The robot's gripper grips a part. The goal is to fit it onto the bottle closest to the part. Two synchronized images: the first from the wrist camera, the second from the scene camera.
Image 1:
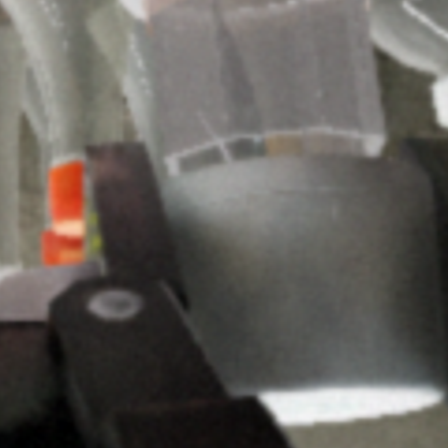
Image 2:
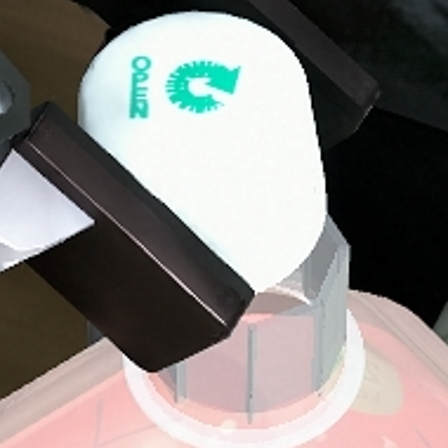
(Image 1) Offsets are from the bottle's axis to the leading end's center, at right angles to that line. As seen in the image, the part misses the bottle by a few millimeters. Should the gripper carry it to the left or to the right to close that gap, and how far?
To the left, 1 mm
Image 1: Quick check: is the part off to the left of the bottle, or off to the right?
It's off to the right.
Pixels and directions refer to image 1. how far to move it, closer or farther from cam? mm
farther, 6 mm
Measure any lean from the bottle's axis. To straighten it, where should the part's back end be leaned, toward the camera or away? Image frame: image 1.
It should be leaned away from the camera.
